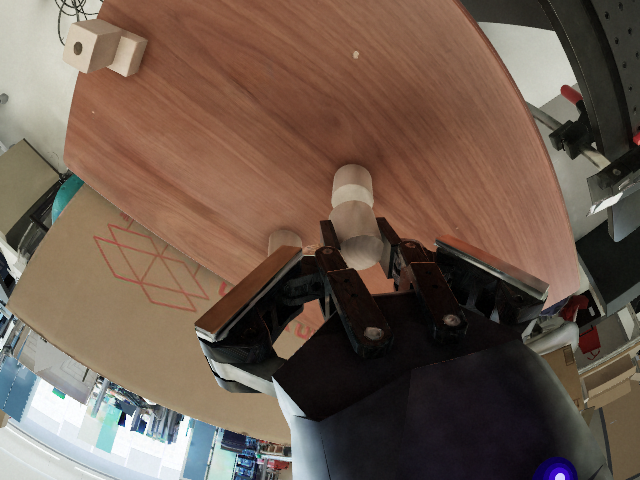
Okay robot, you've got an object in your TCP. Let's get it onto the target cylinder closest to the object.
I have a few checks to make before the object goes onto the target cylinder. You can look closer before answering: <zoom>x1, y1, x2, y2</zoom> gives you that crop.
<zoom>300, 160, 410, 270</zoom>
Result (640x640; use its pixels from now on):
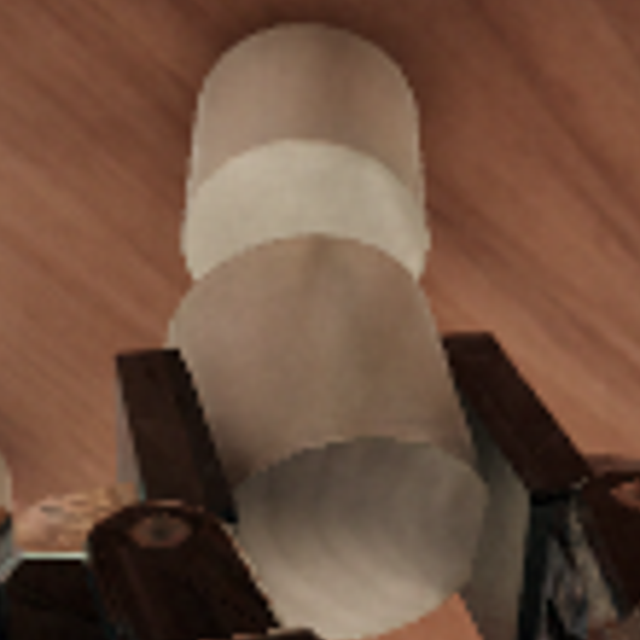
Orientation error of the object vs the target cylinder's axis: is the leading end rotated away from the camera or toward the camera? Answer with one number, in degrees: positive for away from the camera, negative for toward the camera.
-1.6
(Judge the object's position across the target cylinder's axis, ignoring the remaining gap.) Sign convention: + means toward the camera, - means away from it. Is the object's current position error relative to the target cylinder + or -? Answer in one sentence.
The error is +.
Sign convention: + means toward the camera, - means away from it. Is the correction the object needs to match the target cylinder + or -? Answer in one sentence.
The correction is -.
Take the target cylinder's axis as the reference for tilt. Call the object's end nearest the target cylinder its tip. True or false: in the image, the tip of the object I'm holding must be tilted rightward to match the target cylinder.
True
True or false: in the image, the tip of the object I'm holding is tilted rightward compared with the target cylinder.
False
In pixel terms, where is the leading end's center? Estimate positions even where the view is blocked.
(298, 340)
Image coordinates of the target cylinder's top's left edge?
(181, 244)
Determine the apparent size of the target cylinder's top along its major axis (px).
246
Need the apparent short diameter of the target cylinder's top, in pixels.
200
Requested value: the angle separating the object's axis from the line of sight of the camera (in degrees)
41.4
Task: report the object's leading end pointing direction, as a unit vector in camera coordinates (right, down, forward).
[-0.09, -0.70, 0.71]
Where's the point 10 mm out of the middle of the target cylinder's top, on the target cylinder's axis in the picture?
(304, 298)
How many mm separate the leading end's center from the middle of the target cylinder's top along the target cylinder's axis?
19.9 mm
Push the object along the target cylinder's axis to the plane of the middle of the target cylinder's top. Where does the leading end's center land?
(300, 233)
